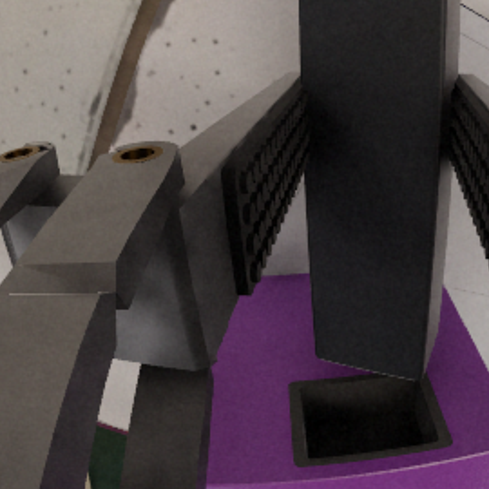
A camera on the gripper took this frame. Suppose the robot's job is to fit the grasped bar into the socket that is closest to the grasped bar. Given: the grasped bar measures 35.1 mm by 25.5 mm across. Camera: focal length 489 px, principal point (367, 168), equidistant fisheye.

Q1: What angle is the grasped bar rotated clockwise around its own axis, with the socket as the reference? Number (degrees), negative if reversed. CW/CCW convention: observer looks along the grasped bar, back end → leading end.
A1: 27.6
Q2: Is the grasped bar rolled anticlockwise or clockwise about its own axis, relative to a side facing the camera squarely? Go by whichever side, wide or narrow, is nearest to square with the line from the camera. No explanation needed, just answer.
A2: clockwise
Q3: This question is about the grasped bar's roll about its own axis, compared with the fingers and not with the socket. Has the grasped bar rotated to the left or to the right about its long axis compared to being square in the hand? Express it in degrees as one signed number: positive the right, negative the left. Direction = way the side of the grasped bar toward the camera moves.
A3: -16.4
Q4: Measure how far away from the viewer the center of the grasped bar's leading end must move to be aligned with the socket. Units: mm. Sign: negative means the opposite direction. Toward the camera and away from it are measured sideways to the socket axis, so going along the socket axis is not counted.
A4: -18.9
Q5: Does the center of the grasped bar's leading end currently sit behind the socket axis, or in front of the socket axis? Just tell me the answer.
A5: behind
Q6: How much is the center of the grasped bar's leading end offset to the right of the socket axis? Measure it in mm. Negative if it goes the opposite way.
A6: 4.0
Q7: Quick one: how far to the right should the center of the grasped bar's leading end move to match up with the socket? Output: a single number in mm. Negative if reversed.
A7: -4.0
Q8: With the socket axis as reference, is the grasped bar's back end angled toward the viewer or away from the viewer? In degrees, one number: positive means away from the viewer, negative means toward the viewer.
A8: 0.7
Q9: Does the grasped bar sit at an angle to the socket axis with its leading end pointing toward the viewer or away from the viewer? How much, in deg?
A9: toward, 0.7°
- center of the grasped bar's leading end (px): (378, 346)
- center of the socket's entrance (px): (365, 414)
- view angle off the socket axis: 39.6°
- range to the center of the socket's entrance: 16.0 cm
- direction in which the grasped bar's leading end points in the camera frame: [0.00, 0.93, 0.36]
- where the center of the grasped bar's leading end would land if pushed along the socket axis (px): (378, 372)
